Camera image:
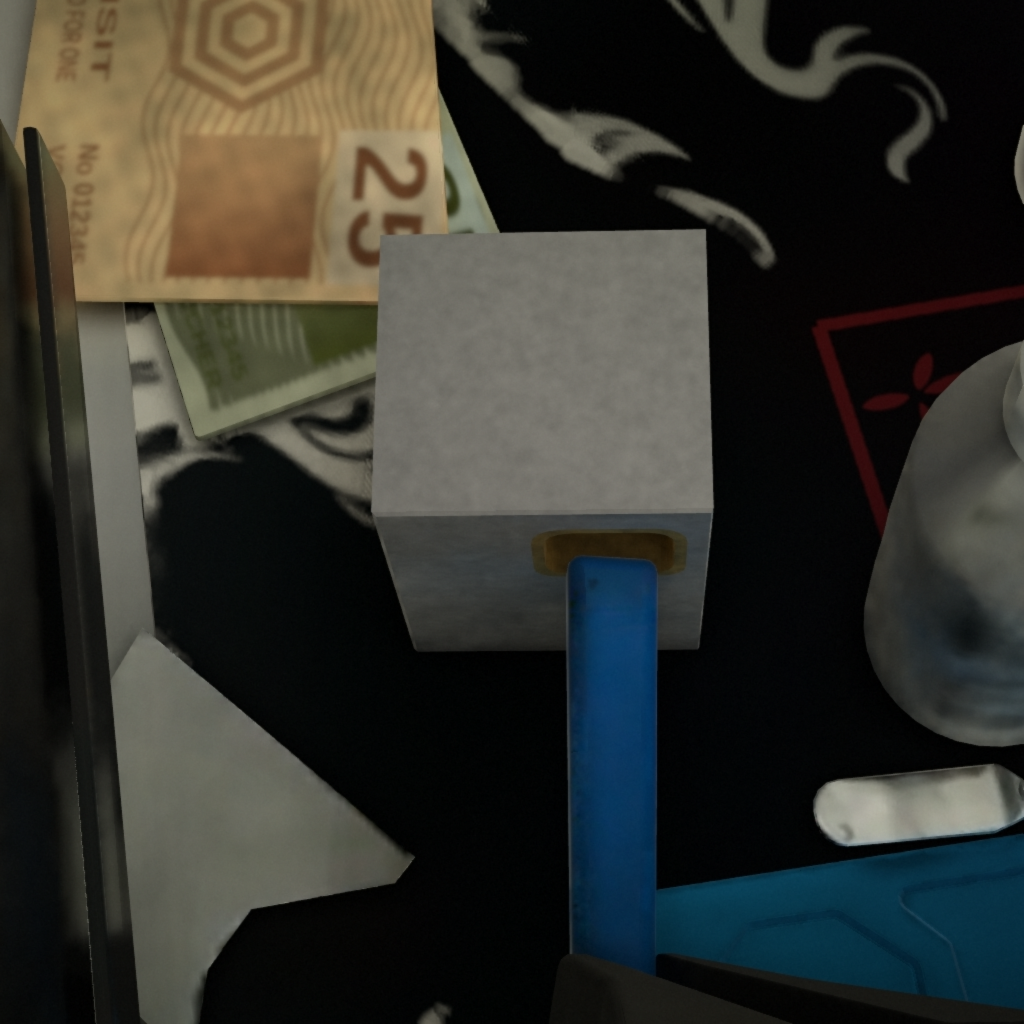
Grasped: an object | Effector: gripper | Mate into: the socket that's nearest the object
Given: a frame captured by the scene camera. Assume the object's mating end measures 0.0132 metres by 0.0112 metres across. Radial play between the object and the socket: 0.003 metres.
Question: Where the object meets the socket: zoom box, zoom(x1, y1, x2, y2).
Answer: zoom(370, 450, 850, 930)
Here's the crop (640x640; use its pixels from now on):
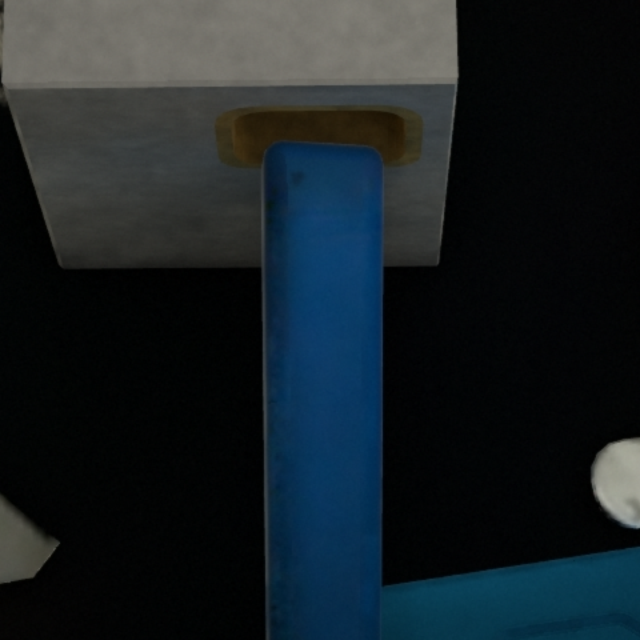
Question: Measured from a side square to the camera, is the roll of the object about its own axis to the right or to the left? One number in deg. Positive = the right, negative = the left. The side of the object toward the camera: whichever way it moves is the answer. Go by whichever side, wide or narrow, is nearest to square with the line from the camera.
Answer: 3
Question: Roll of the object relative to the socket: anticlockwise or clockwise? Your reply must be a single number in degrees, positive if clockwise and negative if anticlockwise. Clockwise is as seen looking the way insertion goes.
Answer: 4
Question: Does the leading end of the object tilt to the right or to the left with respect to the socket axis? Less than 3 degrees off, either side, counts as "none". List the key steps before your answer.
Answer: Leading end at x=321, y=147
50 mm back along its center line: x=322, y=607
If it were straight, that would be at x=325, y=600
The difference has a component of 3.6 px to the left
At about 9.56 px/mm, that's 3.6 / 9.56 = 0.4 mm
Its back end leans asin(0.4 / 50) = 0° that way
=> none
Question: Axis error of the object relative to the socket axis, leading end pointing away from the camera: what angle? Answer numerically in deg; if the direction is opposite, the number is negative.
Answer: -5
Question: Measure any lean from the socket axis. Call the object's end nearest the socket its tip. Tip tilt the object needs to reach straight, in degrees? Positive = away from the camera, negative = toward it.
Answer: +5°
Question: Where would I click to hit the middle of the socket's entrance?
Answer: x=319, y=137
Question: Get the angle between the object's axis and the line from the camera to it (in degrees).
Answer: 76
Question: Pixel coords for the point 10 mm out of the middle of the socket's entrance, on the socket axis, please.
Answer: x=319, y=223
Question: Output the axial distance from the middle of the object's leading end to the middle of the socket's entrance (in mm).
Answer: 1.1
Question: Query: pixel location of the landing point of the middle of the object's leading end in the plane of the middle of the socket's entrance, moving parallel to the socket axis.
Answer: x=321, y=137
